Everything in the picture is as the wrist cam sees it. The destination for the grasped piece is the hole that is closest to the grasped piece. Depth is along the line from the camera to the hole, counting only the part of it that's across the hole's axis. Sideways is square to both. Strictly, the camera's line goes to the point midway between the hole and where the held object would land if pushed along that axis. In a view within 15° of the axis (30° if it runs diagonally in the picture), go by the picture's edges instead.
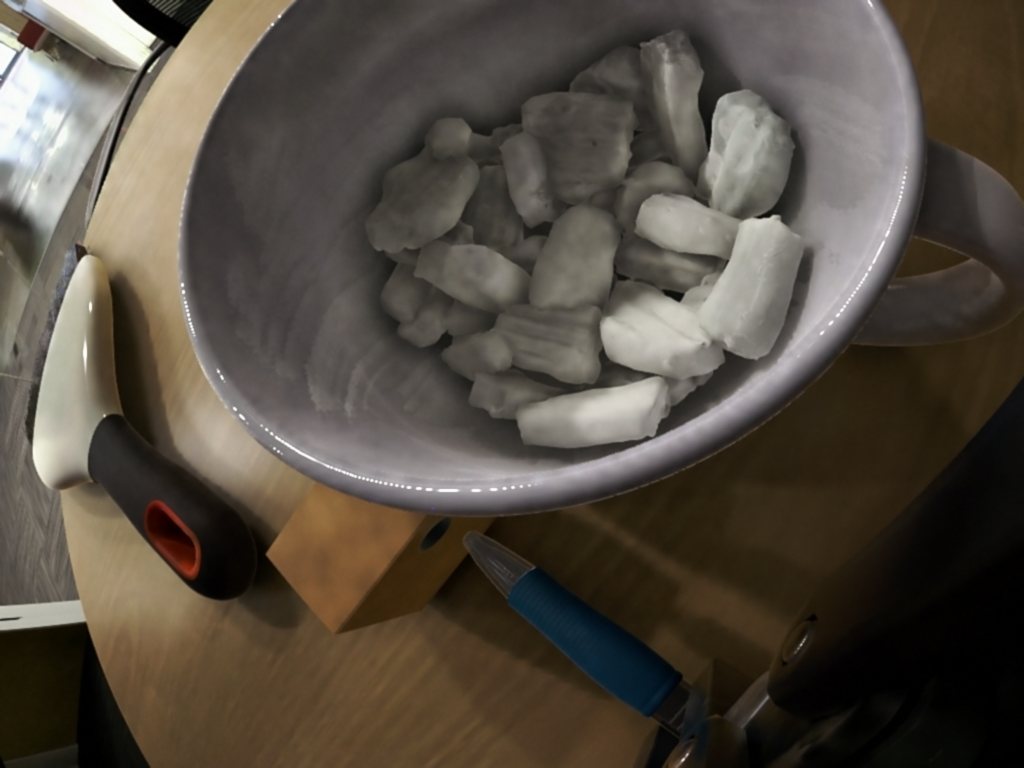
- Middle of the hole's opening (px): [435, 534]
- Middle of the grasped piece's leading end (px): [468, 536]
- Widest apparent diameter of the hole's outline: 44 px
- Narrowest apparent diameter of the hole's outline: 13 px
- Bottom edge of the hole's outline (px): [421, 550]
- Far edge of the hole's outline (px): [440, 538]
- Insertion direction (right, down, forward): [-0.76, -0.54, 0.36]
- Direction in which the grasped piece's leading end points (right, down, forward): [-0.70, -0.45, 0.55]
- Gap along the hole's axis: 5.5 mm
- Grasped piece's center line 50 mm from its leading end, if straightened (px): [650, 679]
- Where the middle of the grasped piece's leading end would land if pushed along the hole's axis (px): [450, 521]
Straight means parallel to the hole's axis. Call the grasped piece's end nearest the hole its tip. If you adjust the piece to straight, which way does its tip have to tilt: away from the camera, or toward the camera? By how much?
Toward the camera, 12.6 degrees
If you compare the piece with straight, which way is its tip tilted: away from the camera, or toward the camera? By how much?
Away from the camera, 12.6 degrees
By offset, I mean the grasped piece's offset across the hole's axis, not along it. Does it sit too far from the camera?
Yes.
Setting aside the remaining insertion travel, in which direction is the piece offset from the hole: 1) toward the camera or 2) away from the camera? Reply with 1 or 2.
2
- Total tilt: 12.7°
